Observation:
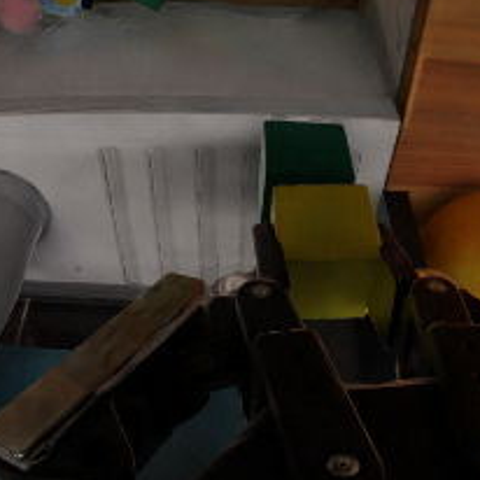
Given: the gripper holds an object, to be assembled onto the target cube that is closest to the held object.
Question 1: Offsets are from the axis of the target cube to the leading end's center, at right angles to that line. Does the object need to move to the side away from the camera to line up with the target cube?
Yes
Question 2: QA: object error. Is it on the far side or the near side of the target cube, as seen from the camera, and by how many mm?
Near side, 7 mm
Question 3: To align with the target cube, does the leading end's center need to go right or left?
Left
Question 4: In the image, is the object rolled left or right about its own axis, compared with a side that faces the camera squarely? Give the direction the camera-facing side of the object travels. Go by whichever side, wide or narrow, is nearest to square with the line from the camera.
Right
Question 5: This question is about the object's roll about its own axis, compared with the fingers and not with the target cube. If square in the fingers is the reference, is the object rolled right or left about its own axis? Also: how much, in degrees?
Left, 0.5°
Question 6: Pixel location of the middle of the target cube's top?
[306, 207]
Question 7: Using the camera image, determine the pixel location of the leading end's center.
[316, 216]
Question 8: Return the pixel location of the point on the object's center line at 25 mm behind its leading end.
[325, 280]
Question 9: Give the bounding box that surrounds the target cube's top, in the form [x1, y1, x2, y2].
[259, 173, 357, 237]
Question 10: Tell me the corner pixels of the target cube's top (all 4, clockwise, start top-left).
[266, 173], [357, 178], [340, 237], [259, 234]
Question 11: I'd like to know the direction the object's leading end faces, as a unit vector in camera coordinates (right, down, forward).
[0.01, -0.74, 0.67]
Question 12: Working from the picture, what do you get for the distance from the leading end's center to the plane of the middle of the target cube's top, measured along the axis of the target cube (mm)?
11 mm
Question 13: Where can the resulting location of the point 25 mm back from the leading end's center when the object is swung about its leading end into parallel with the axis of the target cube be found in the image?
[323, 280]
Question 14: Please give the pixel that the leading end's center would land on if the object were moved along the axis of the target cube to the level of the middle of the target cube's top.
[313, 192]
